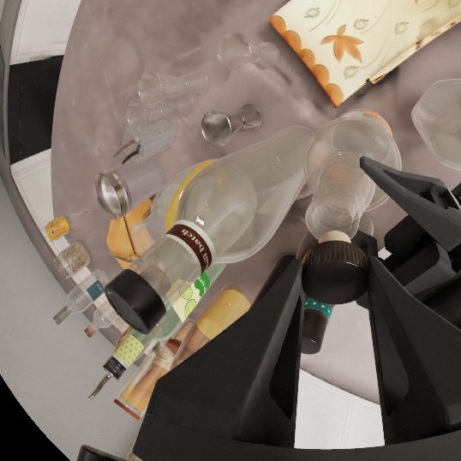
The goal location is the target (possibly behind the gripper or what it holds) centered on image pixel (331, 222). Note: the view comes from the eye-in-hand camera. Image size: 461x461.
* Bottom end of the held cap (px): (334, 242)
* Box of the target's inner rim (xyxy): [310, 203, 352, 239]
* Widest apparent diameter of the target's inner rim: 42 px
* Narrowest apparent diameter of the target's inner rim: 35 px
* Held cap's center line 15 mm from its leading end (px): (335, 264)
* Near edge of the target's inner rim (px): (337, 204)
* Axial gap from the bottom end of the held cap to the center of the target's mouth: 19.2 mm
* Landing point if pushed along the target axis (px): (340, 222)
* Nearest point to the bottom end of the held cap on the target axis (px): (323, 242)
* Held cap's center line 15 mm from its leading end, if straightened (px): (328, 261)

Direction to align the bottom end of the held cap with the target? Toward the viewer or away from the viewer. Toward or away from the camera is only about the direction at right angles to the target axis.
Away

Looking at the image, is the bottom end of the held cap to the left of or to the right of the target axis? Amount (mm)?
4.8 mm right

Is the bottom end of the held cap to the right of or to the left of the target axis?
Right
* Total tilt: 12.2°
